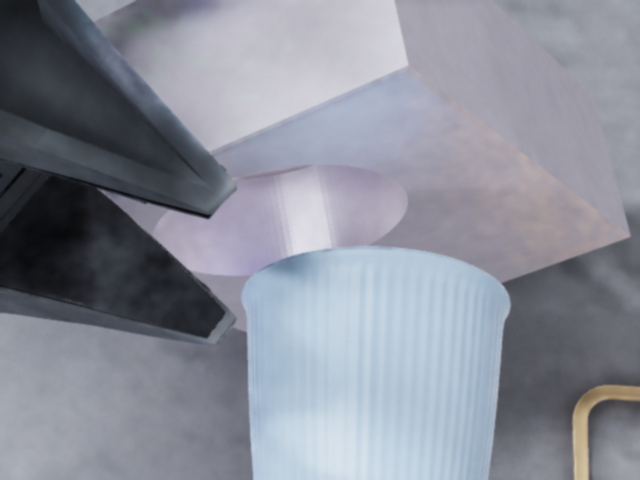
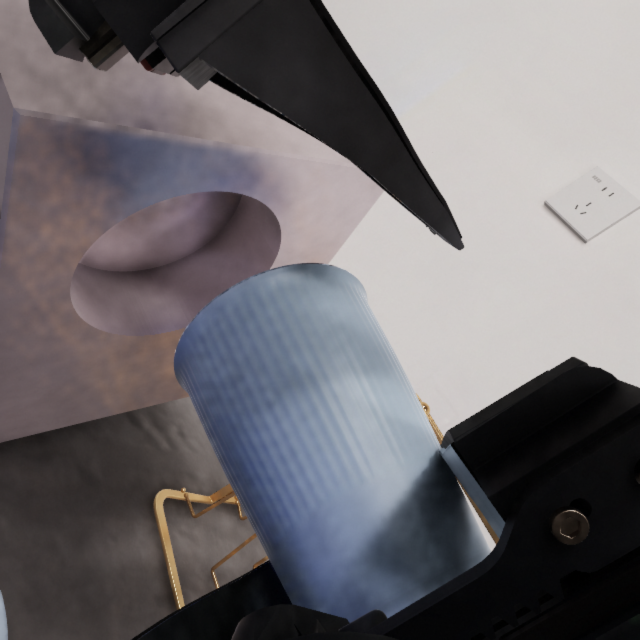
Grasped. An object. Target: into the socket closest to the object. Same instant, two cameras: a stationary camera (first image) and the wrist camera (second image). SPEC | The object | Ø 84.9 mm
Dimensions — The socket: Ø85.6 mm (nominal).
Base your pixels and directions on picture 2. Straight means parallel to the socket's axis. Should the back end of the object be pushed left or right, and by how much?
Right, 3°

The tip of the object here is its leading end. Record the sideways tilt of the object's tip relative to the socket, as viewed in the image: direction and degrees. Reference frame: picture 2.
Right, 3°

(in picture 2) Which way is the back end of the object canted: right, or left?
It's canted left.

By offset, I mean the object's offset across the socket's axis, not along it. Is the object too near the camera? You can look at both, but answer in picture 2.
No

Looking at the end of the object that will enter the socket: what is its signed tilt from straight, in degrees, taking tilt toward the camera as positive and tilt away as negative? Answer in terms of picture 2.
-12°

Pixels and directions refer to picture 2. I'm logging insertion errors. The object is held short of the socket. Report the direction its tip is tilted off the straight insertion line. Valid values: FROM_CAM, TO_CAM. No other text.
FROM_CAM

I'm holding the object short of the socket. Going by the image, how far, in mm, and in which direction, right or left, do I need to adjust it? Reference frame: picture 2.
19.8 mm, left

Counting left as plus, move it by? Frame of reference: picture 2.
19.8 mm

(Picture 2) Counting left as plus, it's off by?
-19.8 mm
